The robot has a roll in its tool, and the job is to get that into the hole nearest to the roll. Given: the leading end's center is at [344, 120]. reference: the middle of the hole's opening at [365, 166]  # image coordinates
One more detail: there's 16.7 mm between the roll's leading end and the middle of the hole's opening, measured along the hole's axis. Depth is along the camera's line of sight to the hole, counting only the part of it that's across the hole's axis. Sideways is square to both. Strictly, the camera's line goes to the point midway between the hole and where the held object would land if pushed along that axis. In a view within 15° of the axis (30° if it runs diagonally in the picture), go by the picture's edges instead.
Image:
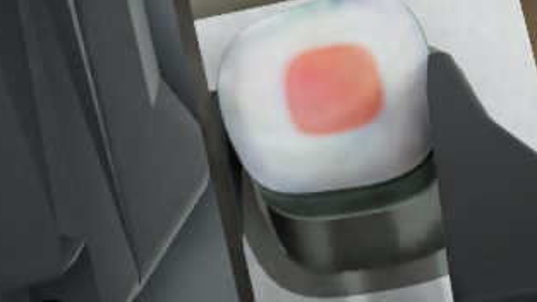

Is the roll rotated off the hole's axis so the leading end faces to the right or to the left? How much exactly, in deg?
1 degree left

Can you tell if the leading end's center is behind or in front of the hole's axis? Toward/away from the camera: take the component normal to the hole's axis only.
Behind

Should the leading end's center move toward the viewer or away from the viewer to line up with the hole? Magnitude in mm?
1.5 mm toward

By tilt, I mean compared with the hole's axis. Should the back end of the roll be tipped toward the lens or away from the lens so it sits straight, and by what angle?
Away from the lens, 3°

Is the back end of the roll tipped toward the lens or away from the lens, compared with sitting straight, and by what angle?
Toward the lens, 3°
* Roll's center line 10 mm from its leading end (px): [335, 97]
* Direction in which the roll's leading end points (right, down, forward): [0.08, 0.47, 0.88]
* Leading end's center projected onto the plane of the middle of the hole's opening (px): [361, 159]
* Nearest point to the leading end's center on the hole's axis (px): [349, 127]
